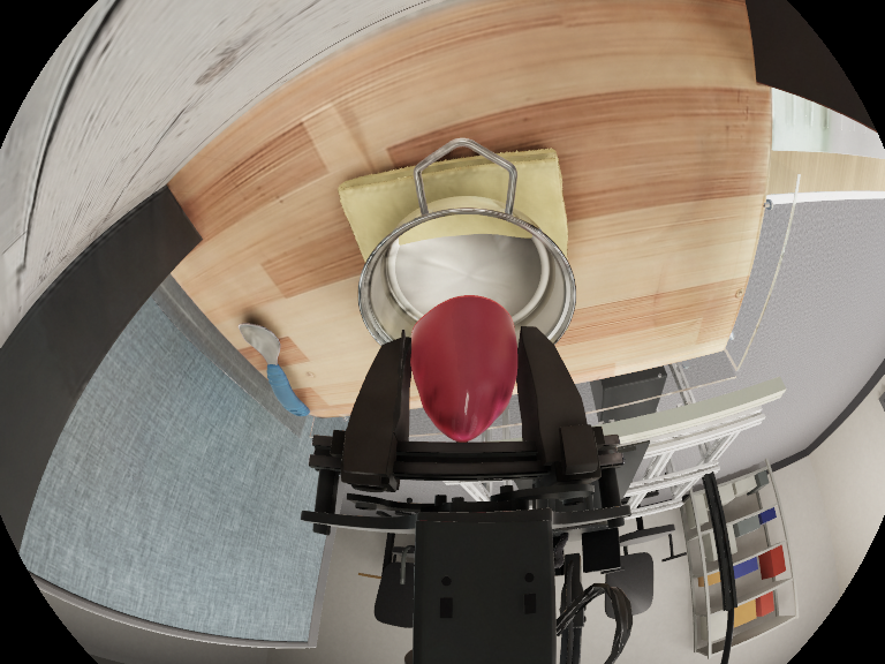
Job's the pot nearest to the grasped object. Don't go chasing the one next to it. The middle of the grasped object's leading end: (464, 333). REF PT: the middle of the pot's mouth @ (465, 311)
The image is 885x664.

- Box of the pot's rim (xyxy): [361, 211, 572, 376]
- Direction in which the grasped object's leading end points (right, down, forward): [0.01, -0.80, 0.60]
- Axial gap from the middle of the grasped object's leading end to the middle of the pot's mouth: 20.6 mm
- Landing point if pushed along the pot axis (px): (466, 299)
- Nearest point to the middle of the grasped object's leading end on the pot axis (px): (464, 345)
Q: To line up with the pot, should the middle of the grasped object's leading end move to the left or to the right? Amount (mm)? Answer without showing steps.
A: 0.0 mm
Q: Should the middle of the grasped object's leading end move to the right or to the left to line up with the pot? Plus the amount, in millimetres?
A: 0.0 mm
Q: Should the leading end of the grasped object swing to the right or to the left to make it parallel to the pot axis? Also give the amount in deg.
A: Right, 3 degrees
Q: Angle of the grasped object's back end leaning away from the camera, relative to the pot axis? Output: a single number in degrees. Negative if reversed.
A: 7
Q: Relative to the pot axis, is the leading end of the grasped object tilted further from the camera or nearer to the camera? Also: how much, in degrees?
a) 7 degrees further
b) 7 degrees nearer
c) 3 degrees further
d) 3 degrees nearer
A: b
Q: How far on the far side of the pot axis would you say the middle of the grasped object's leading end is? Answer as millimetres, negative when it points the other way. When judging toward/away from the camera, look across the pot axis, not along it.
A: -7.5
